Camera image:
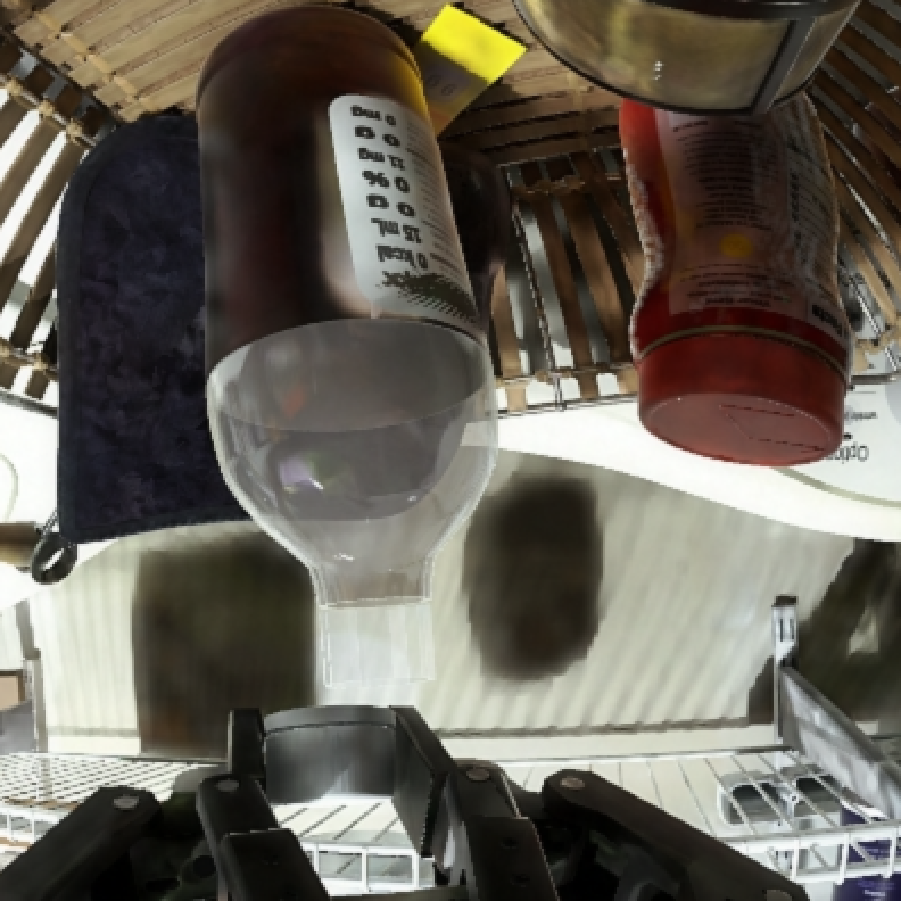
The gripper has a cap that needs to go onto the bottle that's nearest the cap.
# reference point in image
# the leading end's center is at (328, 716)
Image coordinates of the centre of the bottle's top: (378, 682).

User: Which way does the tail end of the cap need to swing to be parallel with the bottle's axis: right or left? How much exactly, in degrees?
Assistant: 0 degrees

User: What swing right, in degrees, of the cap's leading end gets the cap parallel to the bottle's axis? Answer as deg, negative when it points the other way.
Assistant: 0

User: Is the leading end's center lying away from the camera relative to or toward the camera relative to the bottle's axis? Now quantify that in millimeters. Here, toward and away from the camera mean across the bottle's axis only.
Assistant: Hard to tell from this view: probably between 10.0 mm toward and 18.0 mm away. A closer look or another angle would help.

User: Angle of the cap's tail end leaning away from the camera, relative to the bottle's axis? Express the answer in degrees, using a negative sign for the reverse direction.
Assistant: -15

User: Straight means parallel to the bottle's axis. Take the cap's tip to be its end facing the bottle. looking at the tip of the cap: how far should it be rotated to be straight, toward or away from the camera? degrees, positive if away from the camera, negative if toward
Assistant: -15°

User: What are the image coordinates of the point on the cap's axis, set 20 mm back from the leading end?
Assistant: (333, 801)

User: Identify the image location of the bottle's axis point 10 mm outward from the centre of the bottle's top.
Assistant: (381, 725)

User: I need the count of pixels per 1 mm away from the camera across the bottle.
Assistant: 0.3

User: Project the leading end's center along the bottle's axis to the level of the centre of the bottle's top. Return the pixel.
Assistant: (327, 685)

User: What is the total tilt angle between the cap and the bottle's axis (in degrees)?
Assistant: 15 degrees
